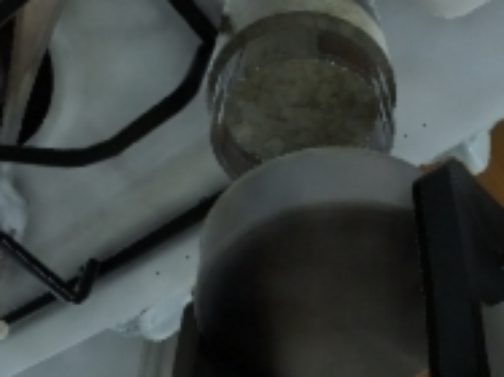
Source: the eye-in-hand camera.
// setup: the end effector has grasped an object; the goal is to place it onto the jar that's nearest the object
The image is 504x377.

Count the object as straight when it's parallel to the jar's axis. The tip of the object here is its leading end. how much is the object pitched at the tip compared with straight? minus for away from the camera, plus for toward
-2°
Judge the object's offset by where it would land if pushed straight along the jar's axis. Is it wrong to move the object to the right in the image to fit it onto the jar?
Yes
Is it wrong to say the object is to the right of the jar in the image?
No
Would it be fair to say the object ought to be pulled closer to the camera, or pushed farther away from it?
pulled
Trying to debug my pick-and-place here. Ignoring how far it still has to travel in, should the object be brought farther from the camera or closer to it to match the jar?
Closer
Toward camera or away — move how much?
3.6 mm toward the camera.
